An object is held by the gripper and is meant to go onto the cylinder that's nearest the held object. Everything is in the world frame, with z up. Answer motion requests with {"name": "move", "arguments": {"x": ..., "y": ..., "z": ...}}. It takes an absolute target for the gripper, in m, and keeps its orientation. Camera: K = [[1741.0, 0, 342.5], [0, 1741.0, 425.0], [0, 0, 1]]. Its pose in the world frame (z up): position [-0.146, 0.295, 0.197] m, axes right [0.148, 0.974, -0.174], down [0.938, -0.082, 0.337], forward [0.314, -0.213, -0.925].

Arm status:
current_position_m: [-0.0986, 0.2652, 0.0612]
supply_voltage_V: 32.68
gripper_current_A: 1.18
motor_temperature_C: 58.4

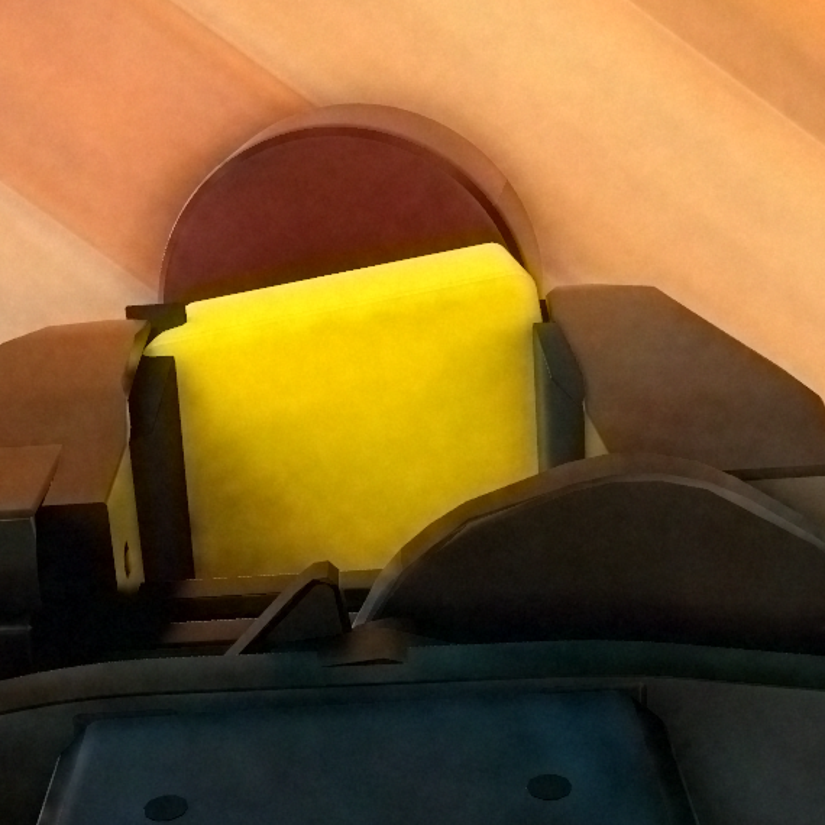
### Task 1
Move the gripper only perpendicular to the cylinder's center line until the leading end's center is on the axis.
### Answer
{"name": "move", "arguments": {"x": -0.1001, "y": 0.2565, "z": 0.0612}}
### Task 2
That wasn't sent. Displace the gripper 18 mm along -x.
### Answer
{"name": "move", "arguments": {"x": -0.1166, "y": 0.2652, "z": 0.0612}}
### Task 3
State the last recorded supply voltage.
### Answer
32.68 V
